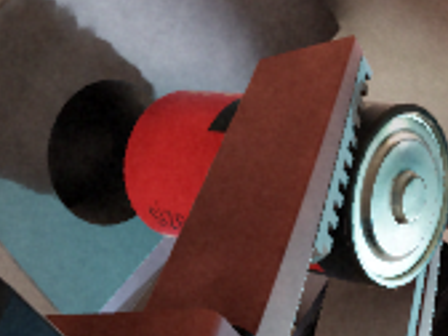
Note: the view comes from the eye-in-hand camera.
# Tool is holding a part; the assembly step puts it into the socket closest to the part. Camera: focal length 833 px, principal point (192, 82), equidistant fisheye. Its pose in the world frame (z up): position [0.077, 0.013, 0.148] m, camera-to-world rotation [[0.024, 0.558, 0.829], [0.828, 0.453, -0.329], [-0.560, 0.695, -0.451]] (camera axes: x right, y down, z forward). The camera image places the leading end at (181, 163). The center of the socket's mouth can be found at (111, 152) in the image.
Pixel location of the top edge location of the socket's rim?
(122, 80)
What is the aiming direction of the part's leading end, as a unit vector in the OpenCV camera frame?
[-0.66, -0.03, 0.75]
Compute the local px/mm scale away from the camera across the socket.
3.7
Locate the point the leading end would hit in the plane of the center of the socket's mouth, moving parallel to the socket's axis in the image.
(144, 158)
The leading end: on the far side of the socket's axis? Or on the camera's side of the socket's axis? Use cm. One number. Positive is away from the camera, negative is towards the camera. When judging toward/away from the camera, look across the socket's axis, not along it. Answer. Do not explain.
0.9
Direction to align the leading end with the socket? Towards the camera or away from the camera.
towards
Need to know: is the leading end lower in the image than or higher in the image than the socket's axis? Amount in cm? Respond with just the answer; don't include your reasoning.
0.0 cm
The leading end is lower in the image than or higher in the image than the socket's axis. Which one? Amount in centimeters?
0.0 cm
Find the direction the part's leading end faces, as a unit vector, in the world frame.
[0.59, -0.81, 0.00]
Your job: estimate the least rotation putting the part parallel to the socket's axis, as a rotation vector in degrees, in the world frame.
[0, 0, 1]
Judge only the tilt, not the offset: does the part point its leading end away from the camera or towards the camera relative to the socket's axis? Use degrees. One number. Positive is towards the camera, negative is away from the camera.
1
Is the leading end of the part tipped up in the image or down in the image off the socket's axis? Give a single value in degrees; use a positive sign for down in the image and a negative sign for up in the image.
-1
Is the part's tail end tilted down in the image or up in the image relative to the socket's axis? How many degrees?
down, 1°
